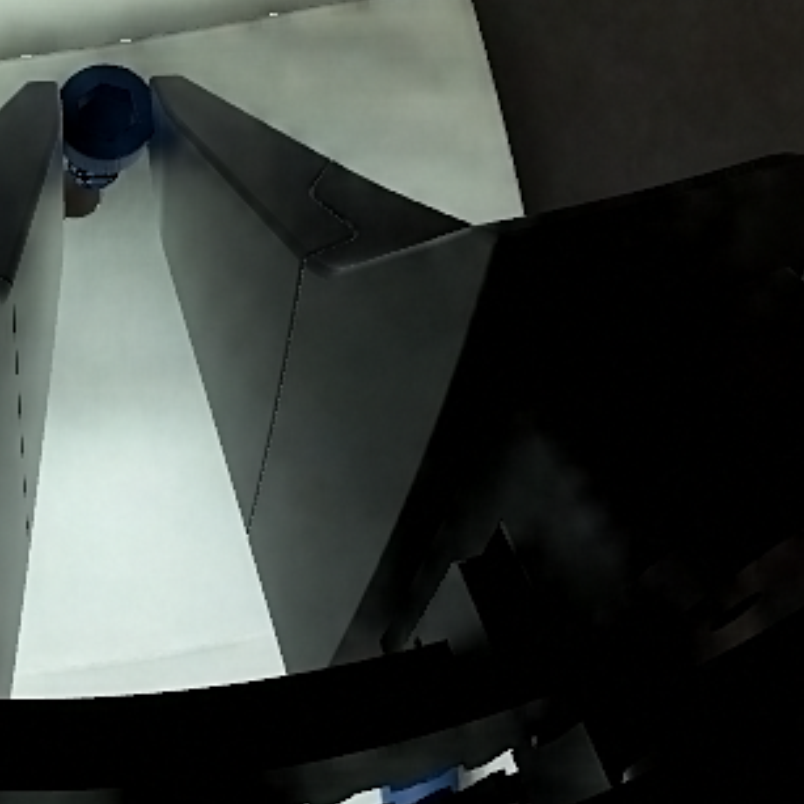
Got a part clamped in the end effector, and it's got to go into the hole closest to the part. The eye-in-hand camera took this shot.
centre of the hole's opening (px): (75, 189)
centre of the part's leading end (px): (94, 163)
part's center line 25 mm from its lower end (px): (104, 118)
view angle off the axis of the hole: 3.5°
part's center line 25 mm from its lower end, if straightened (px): (100, 145)
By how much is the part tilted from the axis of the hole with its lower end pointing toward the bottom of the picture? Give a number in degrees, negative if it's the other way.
8.1
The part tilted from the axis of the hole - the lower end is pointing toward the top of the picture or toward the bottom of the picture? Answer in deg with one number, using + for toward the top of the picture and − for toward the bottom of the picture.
-8.1
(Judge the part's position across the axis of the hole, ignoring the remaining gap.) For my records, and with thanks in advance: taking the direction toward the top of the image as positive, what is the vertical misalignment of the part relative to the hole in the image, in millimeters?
+4 mm
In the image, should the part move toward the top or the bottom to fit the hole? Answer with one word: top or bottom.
bottom
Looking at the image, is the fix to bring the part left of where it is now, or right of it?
The fix is to bring it left.
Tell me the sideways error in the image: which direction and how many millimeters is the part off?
Right, 3 mm
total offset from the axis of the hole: 5 mm
